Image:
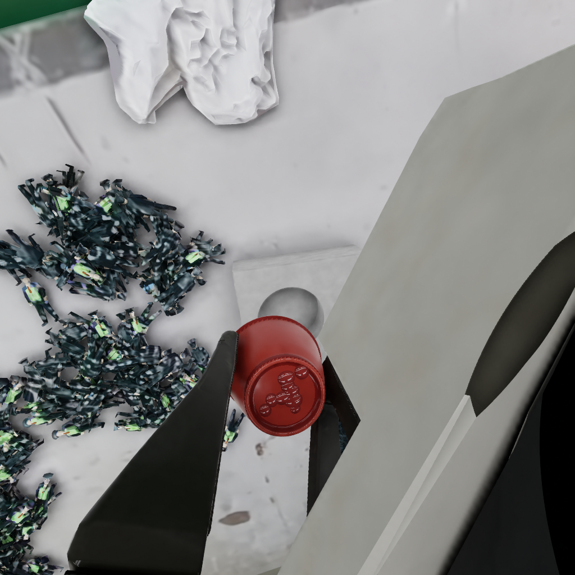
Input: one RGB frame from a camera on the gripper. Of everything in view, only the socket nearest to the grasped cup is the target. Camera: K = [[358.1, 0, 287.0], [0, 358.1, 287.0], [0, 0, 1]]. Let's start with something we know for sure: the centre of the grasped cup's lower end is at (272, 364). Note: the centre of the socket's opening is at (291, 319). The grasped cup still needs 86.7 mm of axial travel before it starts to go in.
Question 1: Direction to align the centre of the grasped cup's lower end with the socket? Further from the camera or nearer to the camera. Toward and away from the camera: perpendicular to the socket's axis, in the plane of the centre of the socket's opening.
further
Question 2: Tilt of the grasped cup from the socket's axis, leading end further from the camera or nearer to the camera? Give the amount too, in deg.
further, 9 deg
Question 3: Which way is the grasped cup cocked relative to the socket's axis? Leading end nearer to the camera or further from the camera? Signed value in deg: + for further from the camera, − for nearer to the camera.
+9
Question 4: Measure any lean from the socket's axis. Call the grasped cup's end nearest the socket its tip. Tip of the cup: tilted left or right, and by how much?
Left by 6°
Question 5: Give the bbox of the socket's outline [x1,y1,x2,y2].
[257, 287, 323, 350]
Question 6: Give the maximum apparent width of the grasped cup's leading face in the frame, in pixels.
102 px
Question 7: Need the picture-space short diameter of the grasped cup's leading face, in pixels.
96 px
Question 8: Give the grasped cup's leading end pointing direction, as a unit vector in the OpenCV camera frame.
[-0.17, -0.10, 0.98]
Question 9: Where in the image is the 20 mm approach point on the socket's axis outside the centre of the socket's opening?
(295, 331)
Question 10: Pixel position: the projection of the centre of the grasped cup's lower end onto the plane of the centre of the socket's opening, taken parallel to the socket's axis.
(260, 298)
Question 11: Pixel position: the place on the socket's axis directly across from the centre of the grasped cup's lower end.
(319, 395)
